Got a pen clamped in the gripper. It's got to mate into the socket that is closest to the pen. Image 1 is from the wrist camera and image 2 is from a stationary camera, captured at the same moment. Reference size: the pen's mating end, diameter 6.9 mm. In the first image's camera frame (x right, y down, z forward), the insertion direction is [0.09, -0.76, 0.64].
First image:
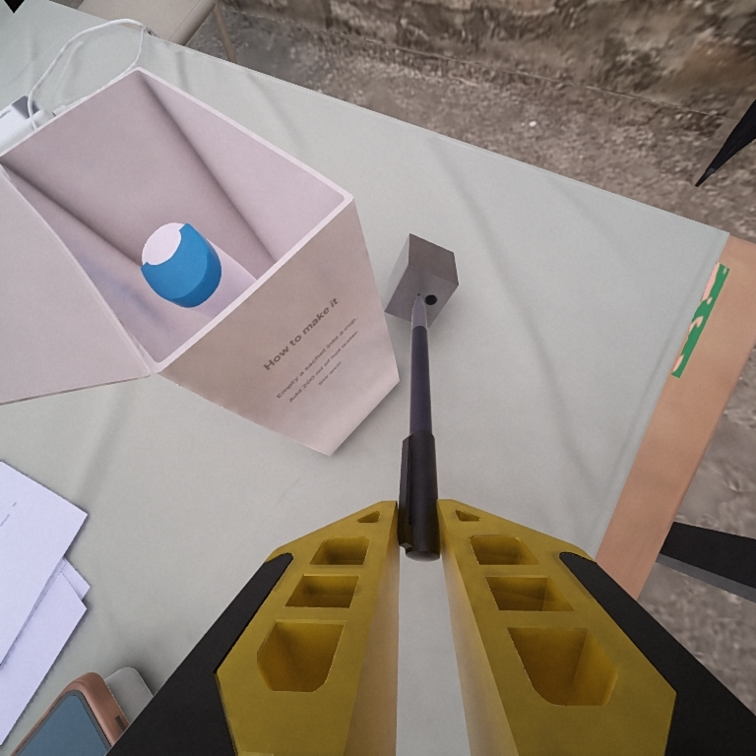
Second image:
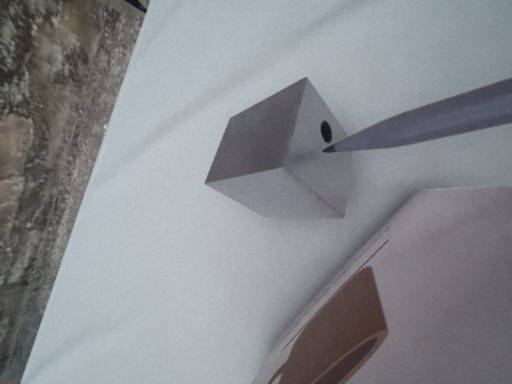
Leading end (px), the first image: [418, 293]
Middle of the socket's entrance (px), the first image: [430, 300]
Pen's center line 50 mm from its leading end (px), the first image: [419, 342]
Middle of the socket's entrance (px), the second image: [326, 132]
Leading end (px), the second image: [323, 151]
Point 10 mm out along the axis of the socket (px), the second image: [355, 123]
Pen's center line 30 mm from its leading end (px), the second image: [442, 119]
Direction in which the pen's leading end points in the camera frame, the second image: [-0.62, 0.08, 0.78]
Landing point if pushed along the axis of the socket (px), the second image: [319, 152]
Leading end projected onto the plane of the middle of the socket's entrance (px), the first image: [418, 292]

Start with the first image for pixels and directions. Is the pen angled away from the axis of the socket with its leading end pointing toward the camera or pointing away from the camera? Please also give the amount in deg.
Away, 5°

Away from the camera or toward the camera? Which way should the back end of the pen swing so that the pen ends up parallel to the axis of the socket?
Away

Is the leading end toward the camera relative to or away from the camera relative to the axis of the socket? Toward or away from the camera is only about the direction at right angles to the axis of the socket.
Toward

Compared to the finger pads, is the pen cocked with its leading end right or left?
Right

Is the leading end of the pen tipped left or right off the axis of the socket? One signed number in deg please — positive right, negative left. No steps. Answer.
0

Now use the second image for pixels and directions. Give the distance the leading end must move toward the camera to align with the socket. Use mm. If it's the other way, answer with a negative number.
-7.8

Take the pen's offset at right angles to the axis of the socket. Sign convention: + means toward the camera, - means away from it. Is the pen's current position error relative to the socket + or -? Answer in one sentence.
The error is +.
